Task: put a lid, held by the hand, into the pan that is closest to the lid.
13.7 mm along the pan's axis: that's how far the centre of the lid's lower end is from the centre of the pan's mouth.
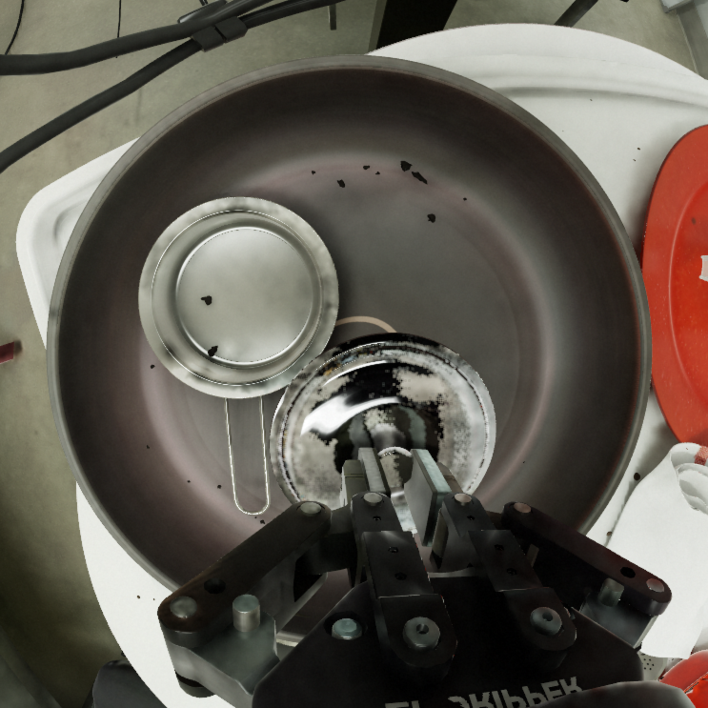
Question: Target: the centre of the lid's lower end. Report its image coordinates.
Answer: (386, 447)
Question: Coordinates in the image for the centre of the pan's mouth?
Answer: (360, 399)
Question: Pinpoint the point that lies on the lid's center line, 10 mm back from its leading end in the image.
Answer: (390, 459)
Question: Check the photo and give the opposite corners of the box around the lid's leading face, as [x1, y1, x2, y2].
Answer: [269, 332, 494, 538]
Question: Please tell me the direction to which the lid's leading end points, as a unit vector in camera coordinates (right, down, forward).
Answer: [-0.03, -0.45, 0.89]
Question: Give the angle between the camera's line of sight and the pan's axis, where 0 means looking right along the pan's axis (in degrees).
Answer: 16
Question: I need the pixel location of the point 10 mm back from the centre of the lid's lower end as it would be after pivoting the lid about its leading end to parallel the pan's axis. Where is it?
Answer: (389, 457)
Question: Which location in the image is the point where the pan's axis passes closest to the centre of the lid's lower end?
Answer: (361, 409)
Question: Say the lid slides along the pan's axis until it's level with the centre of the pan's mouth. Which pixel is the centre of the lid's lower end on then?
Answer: (383, 436)
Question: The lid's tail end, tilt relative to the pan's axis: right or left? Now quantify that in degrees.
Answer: 2° right
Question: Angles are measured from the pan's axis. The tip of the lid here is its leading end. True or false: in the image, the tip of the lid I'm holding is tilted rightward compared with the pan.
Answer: False
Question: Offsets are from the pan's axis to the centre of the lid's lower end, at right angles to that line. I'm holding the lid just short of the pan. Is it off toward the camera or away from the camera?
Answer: It's off away from the camera.
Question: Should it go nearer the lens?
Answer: Yes
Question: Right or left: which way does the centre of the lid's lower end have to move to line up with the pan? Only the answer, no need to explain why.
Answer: left
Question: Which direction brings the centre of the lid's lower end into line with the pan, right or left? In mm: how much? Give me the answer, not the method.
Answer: 6 mm left
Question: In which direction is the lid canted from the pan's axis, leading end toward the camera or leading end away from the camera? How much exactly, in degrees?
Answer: 5° toward
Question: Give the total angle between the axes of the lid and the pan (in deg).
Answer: 6
